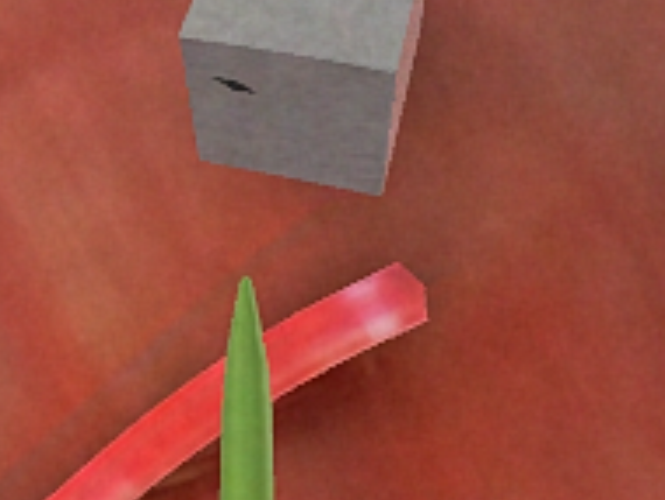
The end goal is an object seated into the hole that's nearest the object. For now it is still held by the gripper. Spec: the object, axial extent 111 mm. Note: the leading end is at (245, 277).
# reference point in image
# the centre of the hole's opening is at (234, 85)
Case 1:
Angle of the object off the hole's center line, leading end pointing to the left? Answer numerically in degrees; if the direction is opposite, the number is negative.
15

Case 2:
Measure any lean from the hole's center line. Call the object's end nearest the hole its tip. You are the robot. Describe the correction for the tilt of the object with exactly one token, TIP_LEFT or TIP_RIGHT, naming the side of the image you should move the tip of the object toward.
TIP_RIGHT

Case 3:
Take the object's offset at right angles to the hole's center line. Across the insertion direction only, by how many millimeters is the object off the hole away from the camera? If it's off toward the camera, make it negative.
+6.2 mm

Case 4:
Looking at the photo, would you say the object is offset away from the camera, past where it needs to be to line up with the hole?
Yes
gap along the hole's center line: 25.9 mm
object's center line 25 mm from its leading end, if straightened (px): (193, 447)
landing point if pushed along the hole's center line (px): (290, 131)
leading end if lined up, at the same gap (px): (183, 233)
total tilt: 15°
